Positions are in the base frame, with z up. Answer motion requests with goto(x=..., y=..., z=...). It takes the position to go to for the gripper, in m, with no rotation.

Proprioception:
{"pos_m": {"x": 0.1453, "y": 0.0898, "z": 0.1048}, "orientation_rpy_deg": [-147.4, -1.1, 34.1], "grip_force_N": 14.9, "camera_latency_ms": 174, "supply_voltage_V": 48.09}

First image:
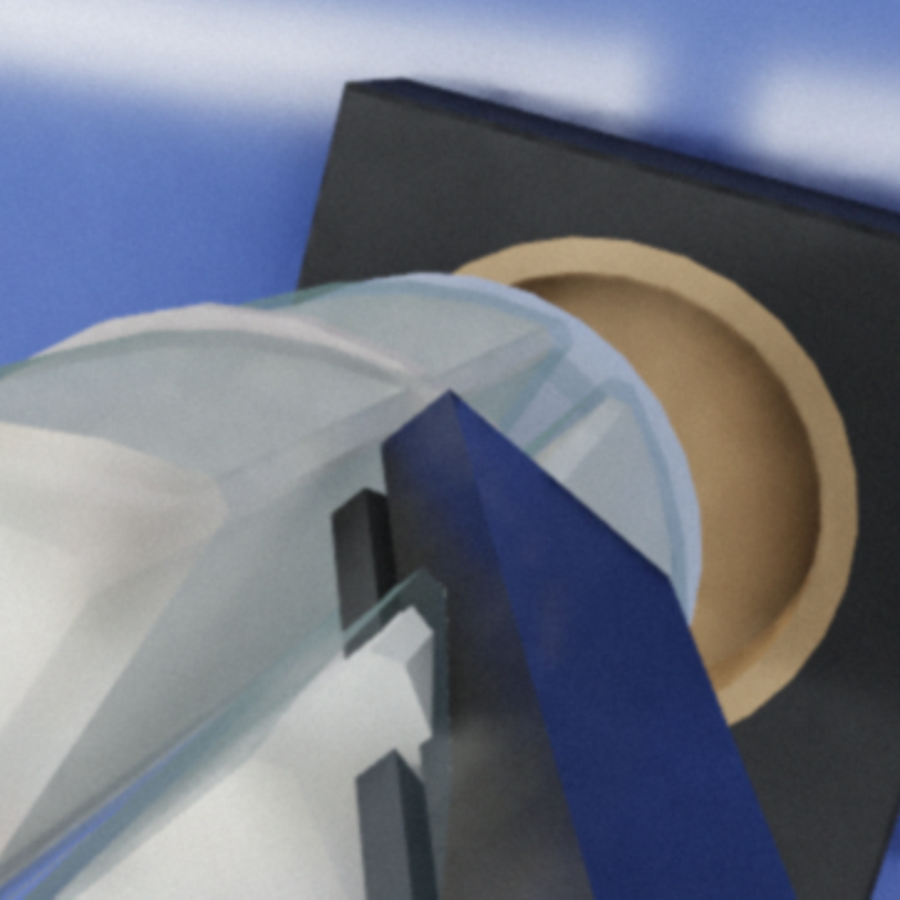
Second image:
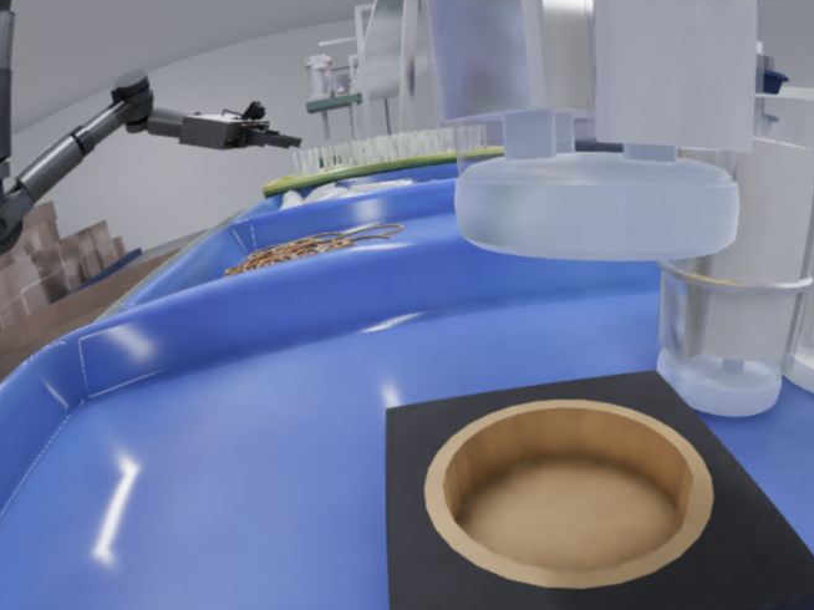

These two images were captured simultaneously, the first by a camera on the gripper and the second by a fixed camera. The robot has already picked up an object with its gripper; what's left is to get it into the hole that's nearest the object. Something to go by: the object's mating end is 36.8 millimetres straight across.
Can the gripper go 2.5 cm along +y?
goto(x=0.1453, y=0.1148, z=0.1048)
